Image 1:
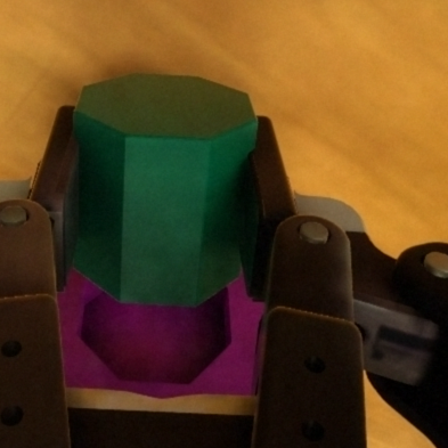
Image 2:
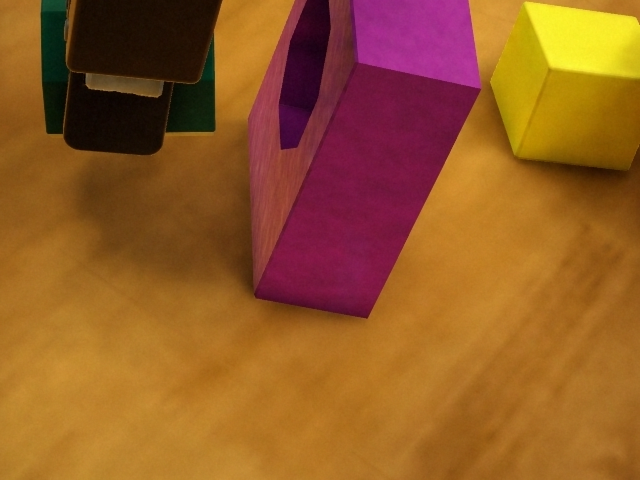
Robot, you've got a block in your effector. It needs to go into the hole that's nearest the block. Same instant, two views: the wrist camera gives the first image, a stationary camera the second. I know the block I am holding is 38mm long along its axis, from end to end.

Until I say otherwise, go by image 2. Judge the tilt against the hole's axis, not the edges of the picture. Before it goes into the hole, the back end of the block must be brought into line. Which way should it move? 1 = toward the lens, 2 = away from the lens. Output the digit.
1

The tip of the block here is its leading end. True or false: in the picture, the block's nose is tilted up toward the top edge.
True

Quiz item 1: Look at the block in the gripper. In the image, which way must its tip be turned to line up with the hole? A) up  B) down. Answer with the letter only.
B

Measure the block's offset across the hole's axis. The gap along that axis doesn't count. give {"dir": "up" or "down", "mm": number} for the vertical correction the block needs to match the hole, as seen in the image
{"dir": "up", "mm": 1}

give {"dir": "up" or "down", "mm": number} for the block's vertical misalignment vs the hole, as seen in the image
{"dir": "down", "mm": 1}
